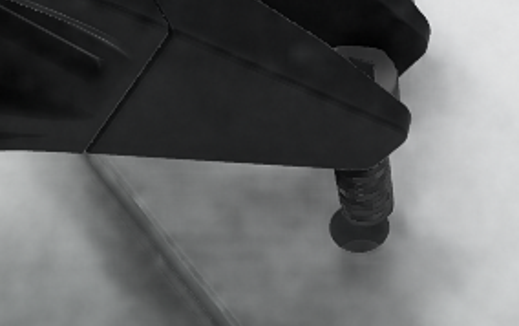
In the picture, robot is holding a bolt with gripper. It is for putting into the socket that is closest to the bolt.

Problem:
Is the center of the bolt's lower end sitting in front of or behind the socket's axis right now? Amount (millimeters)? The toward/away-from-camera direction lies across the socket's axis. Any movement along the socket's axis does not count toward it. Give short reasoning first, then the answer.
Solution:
Leading end at x=367, y=205, socket at x=359, y=226
Gap along the axis ≈ 0.9 mm
Pushed straight in, it lands at x=367, y=209
Its miss has a component of 16.9 px away from the viewer
Scale that way ≈ 5.44 px/mm
Offset = 16.9 / 5.44 = 3.1 mm
Answer: 3.1 mm behind
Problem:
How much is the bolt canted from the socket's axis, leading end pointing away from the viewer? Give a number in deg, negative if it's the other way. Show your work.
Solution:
Leading end at x=367, y=205
10 mm back along its center line: x=361, y=164
If it were straight, that would be at x=365, y=165
The difference has a component of 0.6 px away from the viewer
At about 5.46 px/mm, that's 0.6 / 5.46 = 0.1 mm
Its tail end leans asin(0.1 / 10) = 1° that way, so its leading end points toward the viewer
Answer: -1
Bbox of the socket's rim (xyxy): [330, 202, 388, 251]
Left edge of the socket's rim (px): x=329, y=228
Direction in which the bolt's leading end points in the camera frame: [0.11, 0.68, 0.73]
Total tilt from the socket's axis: 3 deg
